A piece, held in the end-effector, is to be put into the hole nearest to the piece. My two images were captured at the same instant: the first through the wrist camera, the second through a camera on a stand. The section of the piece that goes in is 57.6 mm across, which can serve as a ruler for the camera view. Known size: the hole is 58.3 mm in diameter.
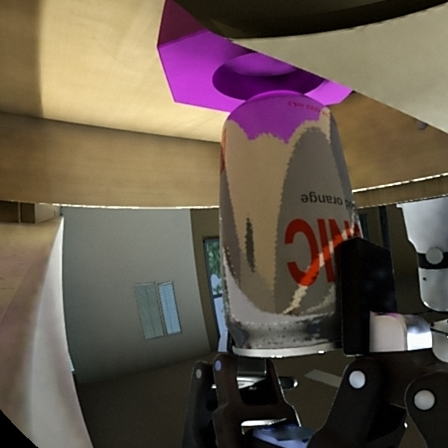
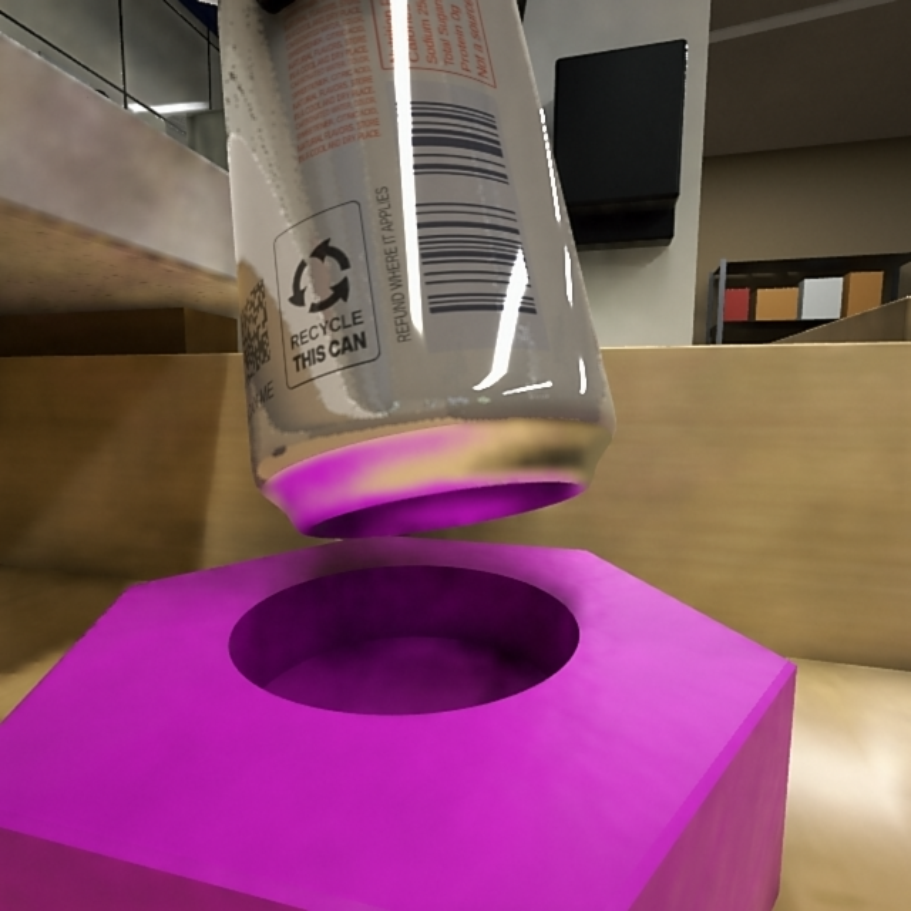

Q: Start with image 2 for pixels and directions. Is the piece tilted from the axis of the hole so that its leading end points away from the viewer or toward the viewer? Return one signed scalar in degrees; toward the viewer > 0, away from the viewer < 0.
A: +20
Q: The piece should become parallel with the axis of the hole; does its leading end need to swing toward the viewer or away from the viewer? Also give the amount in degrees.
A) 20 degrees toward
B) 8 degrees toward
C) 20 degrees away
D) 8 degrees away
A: C
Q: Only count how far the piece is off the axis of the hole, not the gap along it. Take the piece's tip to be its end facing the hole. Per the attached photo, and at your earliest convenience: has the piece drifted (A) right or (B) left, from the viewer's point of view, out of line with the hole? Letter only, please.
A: A
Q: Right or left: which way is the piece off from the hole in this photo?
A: It's off to the right.
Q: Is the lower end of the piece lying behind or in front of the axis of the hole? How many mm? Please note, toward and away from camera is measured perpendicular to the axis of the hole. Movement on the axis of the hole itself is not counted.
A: in front, 6 mm
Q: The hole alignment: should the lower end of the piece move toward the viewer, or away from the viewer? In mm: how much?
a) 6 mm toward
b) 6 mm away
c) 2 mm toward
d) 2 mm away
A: b
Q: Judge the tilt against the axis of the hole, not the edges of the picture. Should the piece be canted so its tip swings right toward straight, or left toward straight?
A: Left
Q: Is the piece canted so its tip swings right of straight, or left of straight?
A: Right
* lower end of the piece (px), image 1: (278, 121)
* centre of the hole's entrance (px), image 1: (269, 80)
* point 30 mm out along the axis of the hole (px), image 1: (272, 137)
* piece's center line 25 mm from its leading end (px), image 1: (282, 162)
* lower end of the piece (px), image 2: (447, 514)
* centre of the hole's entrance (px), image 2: (408, 617)
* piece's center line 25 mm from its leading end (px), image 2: (424, 371)
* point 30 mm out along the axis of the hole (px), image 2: (408, 446)
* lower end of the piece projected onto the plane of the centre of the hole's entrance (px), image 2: (446, 631)
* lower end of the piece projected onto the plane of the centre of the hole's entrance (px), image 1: (275, 86)
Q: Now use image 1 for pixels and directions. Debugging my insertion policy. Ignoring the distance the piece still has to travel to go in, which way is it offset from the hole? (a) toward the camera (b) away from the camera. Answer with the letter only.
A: b
